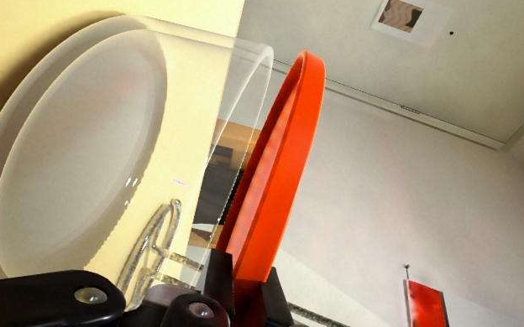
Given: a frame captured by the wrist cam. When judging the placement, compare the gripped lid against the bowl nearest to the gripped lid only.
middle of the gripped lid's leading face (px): (241, 196)
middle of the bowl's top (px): (220, 194)
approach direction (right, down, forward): [-0.93, -0.36, 0.04]
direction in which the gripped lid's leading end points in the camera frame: [-0.93, -0.37, -0.05]
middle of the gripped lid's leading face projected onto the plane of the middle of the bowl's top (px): (223, 189)
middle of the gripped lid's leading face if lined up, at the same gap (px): (239, 202)
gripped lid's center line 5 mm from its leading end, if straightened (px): (250, 200)
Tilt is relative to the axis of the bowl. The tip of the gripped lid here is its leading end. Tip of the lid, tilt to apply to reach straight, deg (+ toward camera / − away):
-5°
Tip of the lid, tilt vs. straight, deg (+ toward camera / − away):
5°
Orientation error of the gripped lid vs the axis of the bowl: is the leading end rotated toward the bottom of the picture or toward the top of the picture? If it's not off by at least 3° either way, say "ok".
ok
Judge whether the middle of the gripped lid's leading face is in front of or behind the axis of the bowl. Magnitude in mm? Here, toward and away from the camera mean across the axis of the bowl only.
Hard to tell from this view: somewhere between 13 mm in front and 10 mm behind. A closer look or another angle would help.
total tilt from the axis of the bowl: 5°
